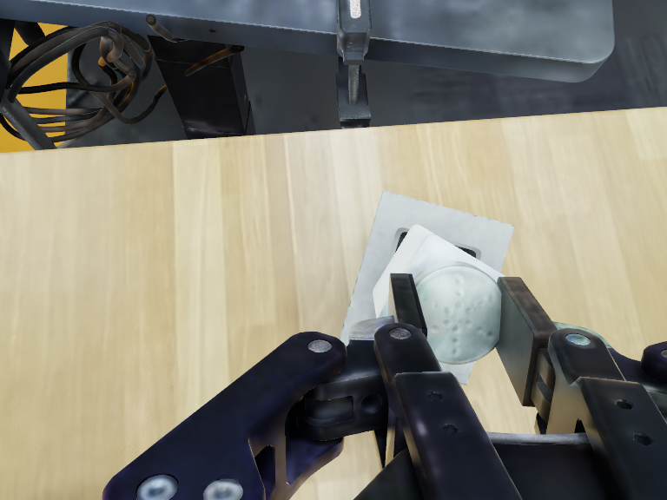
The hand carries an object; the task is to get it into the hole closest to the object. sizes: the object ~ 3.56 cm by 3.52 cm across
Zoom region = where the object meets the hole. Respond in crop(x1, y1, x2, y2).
crop(340, 190, 530, 380)
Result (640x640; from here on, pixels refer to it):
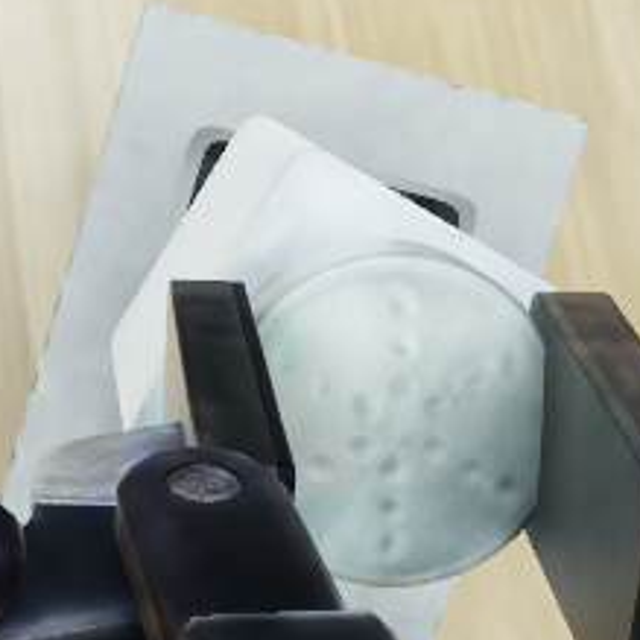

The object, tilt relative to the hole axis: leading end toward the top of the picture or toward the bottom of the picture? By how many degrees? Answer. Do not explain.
up, 8°

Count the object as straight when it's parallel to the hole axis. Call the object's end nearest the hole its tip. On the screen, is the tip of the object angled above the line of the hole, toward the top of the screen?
Yes

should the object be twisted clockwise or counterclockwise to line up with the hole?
counterclockwise

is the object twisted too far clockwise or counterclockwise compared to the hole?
clockwise

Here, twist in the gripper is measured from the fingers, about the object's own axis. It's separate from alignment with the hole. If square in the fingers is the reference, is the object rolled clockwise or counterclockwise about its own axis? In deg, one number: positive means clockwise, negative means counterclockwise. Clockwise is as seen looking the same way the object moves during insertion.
29

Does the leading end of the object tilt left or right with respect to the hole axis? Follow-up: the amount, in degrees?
left, 8°

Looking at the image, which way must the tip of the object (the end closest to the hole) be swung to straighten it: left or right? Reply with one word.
right

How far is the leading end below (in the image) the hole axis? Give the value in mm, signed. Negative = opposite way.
0.0
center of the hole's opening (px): (295, 299)
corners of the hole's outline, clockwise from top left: (195, 119), (483, 200), (399, 483), (114, 394)
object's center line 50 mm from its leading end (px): (366, 387)
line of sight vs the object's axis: 12°
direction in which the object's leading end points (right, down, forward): [0.04, -0.11, 0.99]
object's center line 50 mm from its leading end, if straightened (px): (292, 311)
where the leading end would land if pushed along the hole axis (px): (299, 299)
